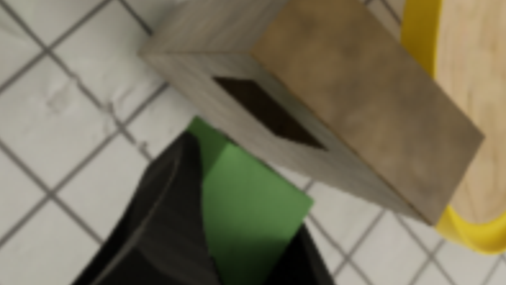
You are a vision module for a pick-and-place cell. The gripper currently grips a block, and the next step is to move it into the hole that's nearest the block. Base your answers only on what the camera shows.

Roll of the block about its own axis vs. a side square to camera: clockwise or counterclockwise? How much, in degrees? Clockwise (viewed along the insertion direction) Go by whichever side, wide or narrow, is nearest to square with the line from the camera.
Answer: clockwise, 27 degrees

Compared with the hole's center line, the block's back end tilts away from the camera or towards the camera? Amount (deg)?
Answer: away, 9 degrees

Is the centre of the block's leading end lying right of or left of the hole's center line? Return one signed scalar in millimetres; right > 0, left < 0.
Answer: 4

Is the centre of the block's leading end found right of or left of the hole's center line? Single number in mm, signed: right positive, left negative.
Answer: 4

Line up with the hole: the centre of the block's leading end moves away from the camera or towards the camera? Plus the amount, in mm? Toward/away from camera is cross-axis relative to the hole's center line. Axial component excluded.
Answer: Can't tell exactly from this view: probably between 2 mm towards and 14 mm away. A closer look or another angle would help.
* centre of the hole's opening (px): [265, 111]
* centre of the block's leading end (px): [251, 154]
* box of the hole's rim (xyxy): [208, 75, 331, 152]
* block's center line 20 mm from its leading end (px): [214, 210]
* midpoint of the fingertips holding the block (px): [219, 179]
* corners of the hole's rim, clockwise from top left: [208, 75], [253, 79], [331, 152], [275, 136]
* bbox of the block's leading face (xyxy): [194, 113, 316, 201]
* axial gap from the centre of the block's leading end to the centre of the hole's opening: 14 mm
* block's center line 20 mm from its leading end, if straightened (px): [211, 209]
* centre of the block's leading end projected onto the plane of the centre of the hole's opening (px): [277, 118]
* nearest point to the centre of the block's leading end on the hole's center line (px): [239, 146]
